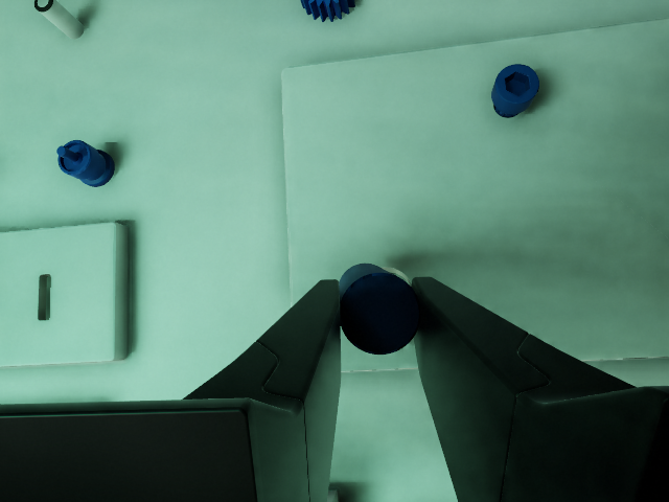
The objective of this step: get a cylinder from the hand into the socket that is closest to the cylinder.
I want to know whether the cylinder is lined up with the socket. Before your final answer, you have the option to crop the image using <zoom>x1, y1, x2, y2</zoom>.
<zoom>280, 190, 470, 380</zoom>
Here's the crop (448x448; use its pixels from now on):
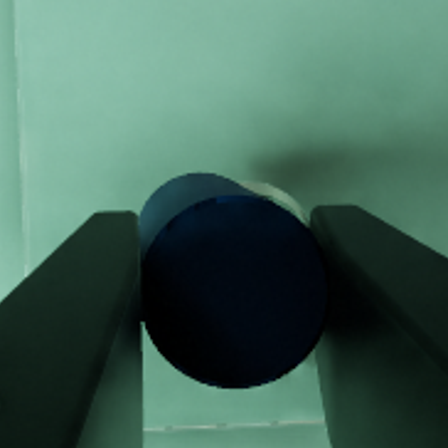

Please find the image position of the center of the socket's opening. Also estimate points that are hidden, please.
(249, 244)

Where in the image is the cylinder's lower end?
(200, 237)

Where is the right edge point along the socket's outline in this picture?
(313, 244)

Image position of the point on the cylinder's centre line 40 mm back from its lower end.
(226, 278)

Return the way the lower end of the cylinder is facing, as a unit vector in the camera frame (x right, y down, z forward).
[0.00, -0.02, 1.00]

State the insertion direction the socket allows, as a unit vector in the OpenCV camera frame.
[0.14, 0.15, 0.98]

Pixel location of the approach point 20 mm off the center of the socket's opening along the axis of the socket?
(241, 233)

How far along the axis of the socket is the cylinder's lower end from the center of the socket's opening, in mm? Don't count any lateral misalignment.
Can't tell exactly from nearly end-on: probably 8 to 25 mm. A look from the side would settle it.

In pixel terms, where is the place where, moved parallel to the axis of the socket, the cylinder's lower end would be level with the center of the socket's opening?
(209, 245)

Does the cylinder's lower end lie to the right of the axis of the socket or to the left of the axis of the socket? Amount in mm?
Left, 5.4 mm

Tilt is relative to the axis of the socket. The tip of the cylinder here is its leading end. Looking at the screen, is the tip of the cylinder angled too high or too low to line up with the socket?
Too high

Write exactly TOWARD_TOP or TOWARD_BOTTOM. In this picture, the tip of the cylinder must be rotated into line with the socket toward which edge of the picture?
TOWARD_BOTTOM

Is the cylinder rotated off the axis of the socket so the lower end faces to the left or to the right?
Left

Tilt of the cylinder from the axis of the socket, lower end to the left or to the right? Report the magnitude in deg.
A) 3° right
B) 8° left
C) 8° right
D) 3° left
B
